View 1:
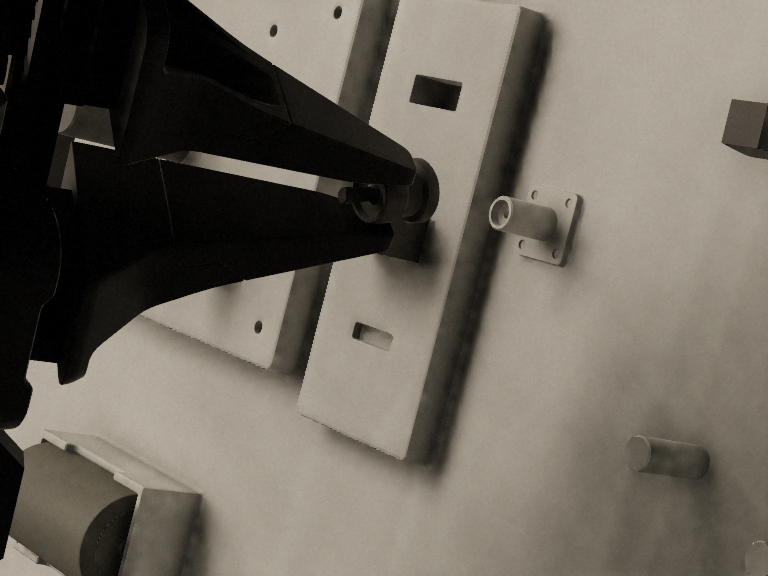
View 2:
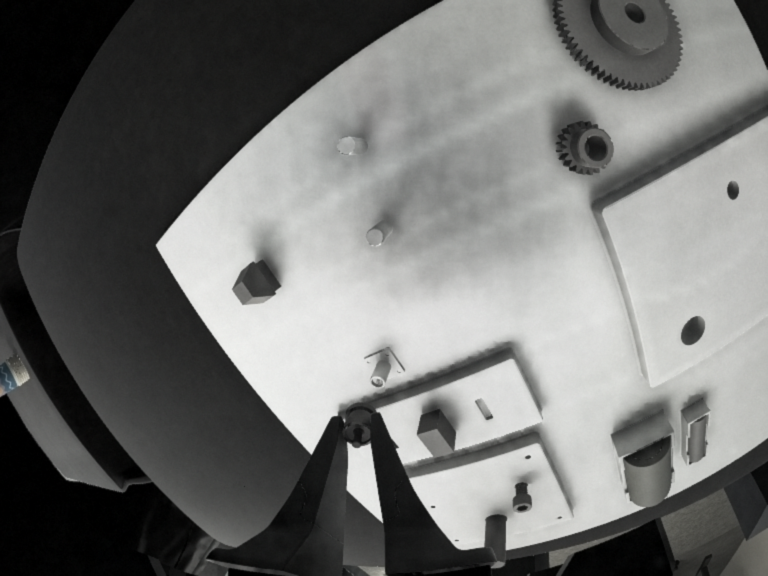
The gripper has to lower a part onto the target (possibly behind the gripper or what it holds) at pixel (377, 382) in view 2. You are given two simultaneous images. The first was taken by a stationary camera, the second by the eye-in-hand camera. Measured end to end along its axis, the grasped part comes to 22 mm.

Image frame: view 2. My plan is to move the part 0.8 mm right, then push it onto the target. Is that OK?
No. Swing the part's rear end 7 deg left and 12 deg farther from the camera, pivoting on its leading end. Then make that move, and push it straight on.
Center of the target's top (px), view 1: (499, 212)
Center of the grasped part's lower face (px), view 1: (419, 190)
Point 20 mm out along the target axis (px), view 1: (436, 196)
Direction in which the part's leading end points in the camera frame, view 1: [0.78, -0.09, 0.61]
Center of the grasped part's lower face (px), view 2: (361, 415)
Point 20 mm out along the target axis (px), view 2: (366, 407)
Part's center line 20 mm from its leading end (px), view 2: (357, 442)
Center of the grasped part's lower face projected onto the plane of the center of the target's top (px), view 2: (375, 382)
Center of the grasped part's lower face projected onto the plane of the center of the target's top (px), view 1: (502, 211)
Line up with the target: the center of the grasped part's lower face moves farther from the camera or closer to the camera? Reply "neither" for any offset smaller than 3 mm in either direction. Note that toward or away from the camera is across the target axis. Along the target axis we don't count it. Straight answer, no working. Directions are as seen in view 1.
neither
